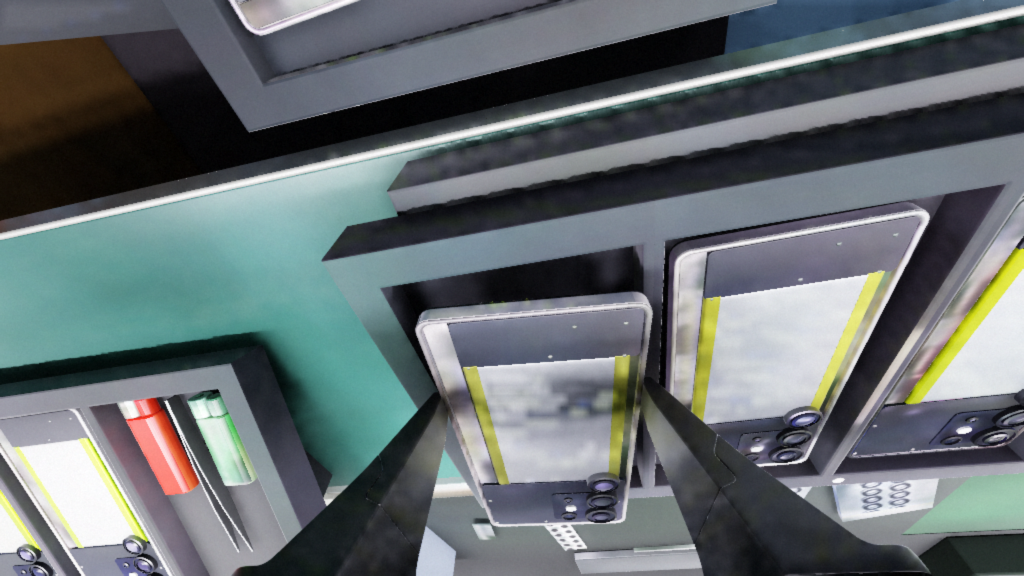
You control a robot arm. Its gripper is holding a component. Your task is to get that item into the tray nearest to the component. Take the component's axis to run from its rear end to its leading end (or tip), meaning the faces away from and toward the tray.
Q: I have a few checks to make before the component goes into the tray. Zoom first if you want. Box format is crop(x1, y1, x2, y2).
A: crop(310, 106, 780, 576)
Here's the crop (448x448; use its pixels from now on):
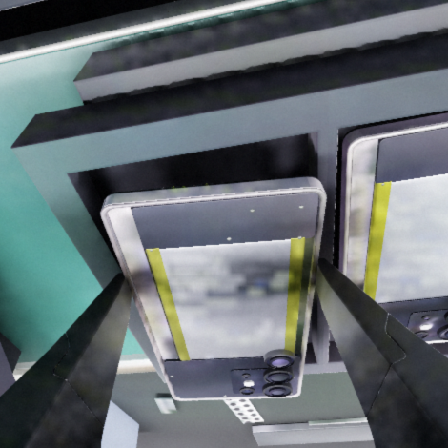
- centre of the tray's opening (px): (224, 294)
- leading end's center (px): (225, 315)
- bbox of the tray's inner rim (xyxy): [65, 131, 319, 373]
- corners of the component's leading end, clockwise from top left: (101, 192), (321, 172), (296, 386), (175, 390)
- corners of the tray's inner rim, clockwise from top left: (65, 173), (319, 131), (318, 364), (178, 373)
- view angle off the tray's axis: 58°
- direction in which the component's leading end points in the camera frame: [0.02, -0.60, 0.80]
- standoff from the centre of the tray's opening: 10 mm
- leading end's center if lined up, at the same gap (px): (225, 311)
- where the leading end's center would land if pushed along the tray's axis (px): (224, 298)

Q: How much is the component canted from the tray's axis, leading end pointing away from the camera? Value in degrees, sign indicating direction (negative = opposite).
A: +1

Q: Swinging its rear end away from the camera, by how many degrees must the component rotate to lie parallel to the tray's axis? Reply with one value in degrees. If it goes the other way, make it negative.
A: +1

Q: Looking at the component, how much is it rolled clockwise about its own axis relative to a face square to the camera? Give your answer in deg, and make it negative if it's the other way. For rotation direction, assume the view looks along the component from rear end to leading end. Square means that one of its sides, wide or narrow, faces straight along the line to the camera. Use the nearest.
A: -2

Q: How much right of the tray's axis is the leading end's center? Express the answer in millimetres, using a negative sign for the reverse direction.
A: 0

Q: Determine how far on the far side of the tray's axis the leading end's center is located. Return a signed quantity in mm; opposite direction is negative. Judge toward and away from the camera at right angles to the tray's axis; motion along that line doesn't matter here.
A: +4
